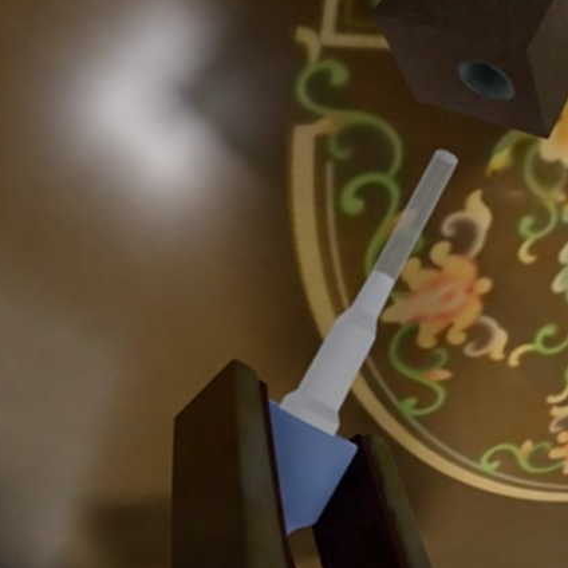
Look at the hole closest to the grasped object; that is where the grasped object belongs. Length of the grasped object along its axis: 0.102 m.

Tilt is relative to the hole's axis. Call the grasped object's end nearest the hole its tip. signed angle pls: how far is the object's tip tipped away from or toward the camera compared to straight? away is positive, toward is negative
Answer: +2.2°
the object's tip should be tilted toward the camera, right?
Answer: yes
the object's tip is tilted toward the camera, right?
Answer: no
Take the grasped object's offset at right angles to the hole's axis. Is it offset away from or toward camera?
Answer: Away
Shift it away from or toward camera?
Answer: Toward
